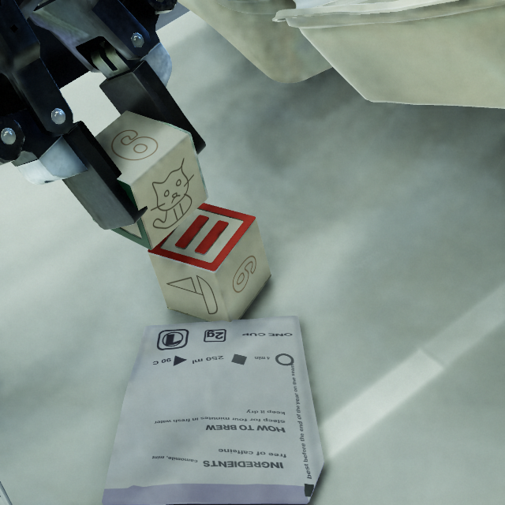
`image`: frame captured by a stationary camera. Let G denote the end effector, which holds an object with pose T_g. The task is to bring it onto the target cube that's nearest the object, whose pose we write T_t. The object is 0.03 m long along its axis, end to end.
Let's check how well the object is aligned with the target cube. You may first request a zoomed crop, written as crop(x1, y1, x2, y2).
crop(0, 60, 290, 350)
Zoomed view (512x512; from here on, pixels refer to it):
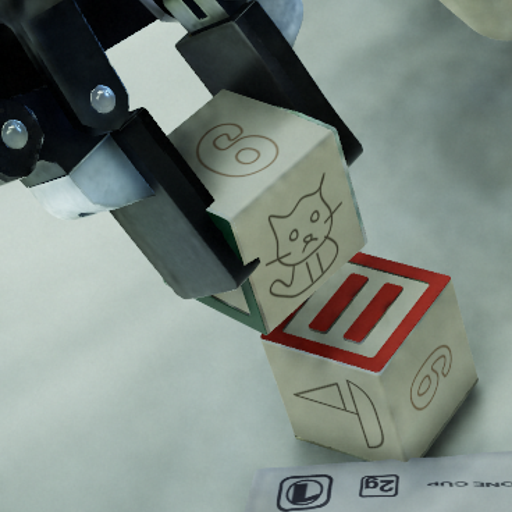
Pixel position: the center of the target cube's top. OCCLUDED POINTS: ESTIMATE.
[355, 306]
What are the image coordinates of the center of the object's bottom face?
[266, 264]
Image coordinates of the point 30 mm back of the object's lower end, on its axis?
[228, 149]
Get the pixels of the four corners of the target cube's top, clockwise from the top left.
[333, 243], [453, 274], [379, 373], [257, 337]
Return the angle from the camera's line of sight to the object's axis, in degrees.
50°
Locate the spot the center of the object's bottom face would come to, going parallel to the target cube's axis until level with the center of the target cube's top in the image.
[285, 320]
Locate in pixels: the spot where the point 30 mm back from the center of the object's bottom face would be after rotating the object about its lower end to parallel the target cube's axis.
[226, 150]
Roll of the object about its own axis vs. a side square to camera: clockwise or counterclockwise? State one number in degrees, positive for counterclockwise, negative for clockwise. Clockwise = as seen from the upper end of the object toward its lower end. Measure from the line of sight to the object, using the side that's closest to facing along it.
34
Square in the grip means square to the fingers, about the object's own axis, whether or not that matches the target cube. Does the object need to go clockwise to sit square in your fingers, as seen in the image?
No
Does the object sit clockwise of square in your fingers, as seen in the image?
Yes
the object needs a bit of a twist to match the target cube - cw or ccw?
ccw
